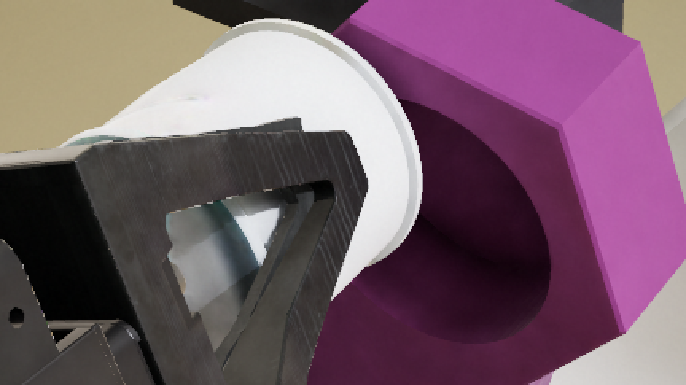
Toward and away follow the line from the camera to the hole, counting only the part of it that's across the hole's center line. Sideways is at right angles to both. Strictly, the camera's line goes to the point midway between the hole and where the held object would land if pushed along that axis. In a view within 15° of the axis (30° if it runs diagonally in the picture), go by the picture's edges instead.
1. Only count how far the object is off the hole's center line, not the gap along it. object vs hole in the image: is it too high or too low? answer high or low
high

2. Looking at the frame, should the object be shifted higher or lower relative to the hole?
Lower

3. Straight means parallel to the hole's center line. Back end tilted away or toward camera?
toward

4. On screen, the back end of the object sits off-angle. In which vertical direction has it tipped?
Up

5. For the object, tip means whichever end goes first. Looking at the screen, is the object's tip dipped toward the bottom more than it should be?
Yes

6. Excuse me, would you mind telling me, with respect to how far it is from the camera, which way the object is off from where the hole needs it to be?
Too far from the camera

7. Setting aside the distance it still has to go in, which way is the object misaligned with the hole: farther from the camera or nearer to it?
Farther
